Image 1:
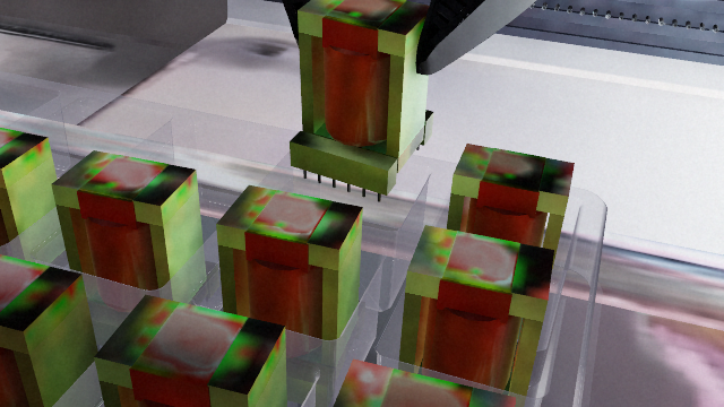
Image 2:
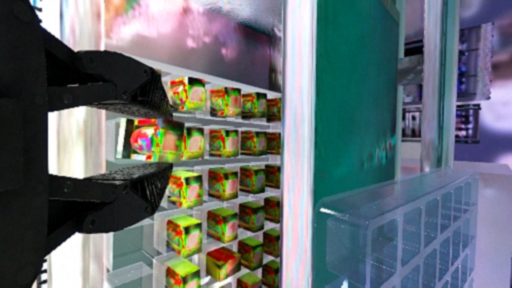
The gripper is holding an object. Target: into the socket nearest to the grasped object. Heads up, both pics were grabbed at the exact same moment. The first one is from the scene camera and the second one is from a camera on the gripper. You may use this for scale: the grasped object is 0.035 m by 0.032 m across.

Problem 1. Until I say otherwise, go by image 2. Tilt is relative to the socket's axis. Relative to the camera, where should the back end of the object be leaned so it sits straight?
Toward the camera
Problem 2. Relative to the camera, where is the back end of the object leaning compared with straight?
Away from the camera
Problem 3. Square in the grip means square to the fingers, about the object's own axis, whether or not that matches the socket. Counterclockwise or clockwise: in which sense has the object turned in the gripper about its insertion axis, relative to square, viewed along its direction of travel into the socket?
Clockwise
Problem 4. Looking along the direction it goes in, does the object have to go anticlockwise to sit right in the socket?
Yes
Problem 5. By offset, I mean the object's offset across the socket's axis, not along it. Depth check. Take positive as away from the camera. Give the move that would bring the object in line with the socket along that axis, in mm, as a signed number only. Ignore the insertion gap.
+4.5
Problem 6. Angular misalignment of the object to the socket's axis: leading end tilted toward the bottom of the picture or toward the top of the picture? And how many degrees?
down, 1.2 degrees
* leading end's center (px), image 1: (363, 163)
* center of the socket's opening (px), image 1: (356, 184)
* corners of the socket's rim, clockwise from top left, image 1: (320, 144), (434, 168), (398, 232), (270, 203)
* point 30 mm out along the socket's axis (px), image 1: (359, 97)
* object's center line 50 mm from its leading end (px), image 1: (366, 15)
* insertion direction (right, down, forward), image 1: [-0.04, 0.84, 0.54]
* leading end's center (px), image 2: (136, 140)
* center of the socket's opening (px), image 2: (139, 141)
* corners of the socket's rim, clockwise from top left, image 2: (115, 116), (161, 120), (160, 162), (114, 164)
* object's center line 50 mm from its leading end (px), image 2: (170, 141)
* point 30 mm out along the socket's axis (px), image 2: (154, 142)
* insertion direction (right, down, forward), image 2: [-0.73, -0.03, 0.69]
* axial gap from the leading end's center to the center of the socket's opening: 5.6 mm
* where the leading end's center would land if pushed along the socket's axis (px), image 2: (134, 140)
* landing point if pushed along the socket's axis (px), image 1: (362, 178)
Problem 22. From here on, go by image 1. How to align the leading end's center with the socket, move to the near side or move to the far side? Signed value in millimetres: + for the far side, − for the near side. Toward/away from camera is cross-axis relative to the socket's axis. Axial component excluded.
-4.1
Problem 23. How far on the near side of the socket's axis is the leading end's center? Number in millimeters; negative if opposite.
-4.1
